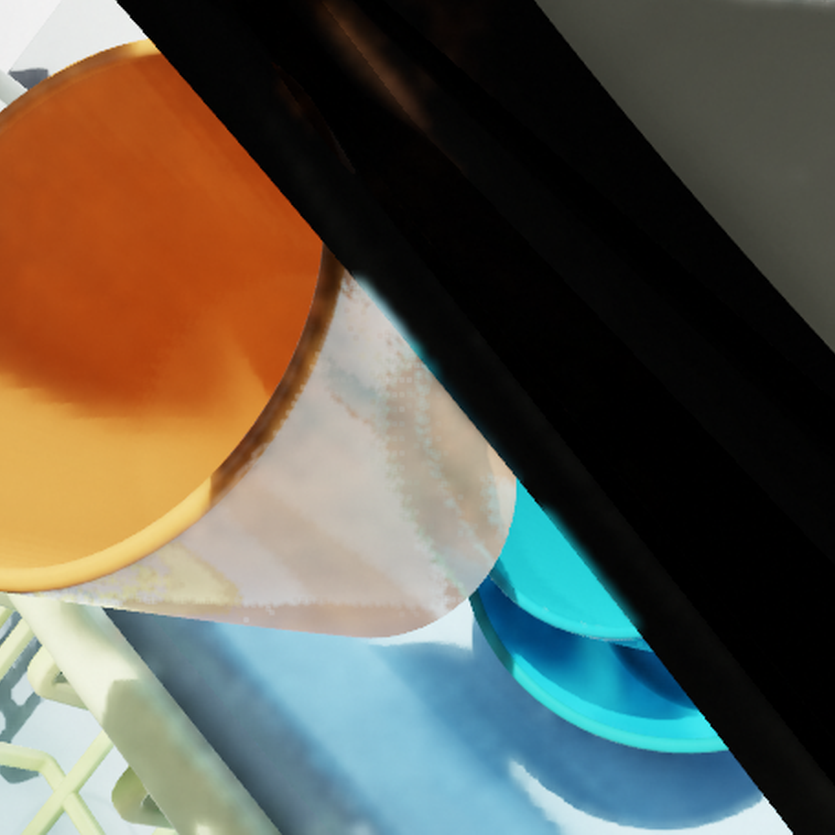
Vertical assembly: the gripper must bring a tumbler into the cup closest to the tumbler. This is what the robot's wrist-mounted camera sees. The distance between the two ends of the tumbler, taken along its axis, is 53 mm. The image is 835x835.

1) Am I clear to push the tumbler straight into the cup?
Not yet. Swing the tumbler's upper end 2° left, pivoting on its leading end. Move the tumbler 18 mm right and 9 mm up in the image. Then push it straight in.
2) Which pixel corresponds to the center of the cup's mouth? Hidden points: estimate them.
x=612, y=473
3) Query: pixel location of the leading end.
x=383, y=498
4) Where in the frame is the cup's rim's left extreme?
x=469, y=497
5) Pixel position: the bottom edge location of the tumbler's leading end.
x=388, y=640
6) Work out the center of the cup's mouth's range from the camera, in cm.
13.8 cm
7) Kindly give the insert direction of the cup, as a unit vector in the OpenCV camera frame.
[0.50, 0.35, 0.79]
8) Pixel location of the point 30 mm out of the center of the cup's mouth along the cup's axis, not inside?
x=534, y=387
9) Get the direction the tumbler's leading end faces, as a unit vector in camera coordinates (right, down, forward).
[0.47, 0.35, 0.81]
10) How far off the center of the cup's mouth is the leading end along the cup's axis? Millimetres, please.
29 mm
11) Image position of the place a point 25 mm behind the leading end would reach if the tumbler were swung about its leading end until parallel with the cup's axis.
x=260, y=421
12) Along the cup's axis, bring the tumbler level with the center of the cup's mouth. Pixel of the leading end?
x=480, y=559
